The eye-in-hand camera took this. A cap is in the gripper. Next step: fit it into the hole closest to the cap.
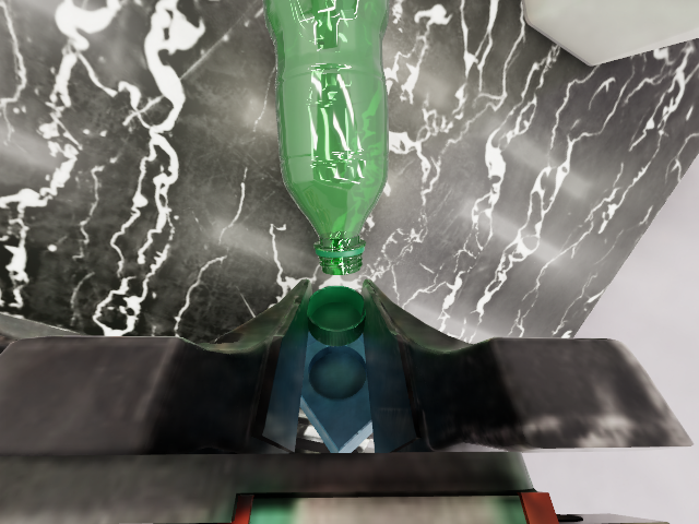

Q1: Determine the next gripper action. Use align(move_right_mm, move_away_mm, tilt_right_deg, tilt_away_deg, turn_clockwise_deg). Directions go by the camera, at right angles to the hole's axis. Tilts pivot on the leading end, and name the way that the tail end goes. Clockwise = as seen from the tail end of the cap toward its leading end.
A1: align(0.5, -5.2, -1, 2, 0)

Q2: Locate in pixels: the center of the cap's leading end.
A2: (336, 323)

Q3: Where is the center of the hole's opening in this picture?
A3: (337, 370)

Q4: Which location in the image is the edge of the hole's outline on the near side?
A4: (337, 399)

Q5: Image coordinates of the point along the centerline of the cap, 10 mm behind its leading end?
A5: (336, 310)

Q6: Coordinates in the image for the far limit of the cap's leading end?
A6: (336, 302)

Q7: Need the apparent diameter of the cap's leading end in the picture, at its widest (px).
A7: 57

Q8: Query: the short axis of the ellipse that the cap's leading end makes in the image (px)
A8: 46

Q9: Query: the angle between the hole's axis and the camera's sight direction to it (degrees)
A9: 31

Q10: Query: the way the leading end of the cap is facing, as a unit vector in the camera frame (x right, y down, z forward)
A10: [-0.04, 0.78, 0.63]

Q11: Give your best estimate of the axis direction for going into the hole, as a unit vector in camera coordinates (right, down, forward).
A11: [-0.03, 0.79, 0.61]

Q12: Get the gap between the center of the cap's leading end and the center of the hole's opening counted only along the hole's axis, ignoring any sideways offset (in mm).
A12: 35

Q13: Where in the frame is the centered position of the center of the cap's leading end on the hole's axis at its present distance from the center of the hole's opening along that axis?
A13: (337, 331)

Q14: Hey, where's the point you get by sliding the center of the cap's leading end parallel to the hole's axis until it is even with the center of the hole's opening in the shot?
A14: (336, 362)

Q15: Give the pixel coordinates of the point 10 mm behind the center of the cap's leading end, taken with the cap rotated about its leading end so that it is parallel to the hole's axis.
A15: (336, 309)
